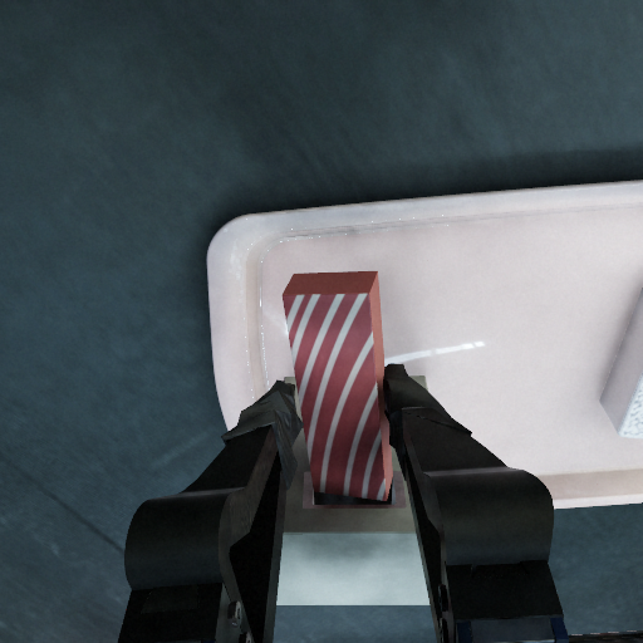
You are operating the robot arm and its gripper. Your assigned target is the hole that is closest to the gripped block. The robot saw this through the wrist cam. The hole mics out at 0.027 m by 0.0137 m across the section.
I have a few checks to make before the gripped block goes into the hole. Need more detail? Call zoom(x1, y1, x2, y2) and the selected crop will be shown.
zoom(270, 220, 610, 560)
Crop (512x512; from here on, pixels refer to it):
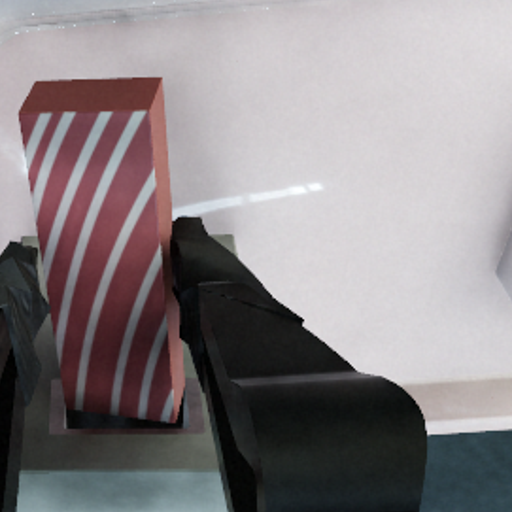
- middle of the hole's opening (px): (125, 405)
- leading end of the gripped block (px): (125, 397)
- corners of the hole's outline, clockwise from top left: (65, 383), (185, 383), (190, 428), (63, 428)
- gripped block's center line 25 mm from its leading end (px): (114, 311)
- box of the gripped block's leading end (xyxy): [65, 373, 185, 424]
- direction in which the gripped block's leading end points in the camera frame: [0.12, 0.84, 0.53]
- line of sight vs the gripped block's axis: 44 degrees
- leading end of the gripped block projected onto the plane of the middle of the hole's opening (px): (125, 404)
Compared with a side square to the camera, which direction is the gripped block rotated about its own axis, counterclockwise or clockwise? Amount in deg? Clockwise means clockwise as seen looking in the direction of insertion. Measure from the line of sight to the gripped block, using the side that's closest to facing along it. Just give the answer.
19 degrees clockwise
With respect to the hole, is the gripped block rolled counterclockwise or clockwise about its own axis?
clockwise
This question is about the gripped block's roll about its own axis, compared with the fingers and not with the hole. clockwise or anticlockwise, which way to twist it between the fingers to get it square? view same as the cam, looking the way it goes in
anticlockwise
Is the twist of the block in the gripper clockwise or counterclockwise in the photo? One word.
clockwise
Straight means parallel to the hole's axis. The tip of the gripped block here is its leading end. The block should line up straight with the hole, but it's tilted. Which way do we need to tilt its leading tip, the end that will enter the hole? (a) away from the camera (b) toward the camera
b
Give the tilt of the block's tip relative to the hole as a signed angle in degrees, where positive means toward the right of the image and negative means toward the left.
+6°
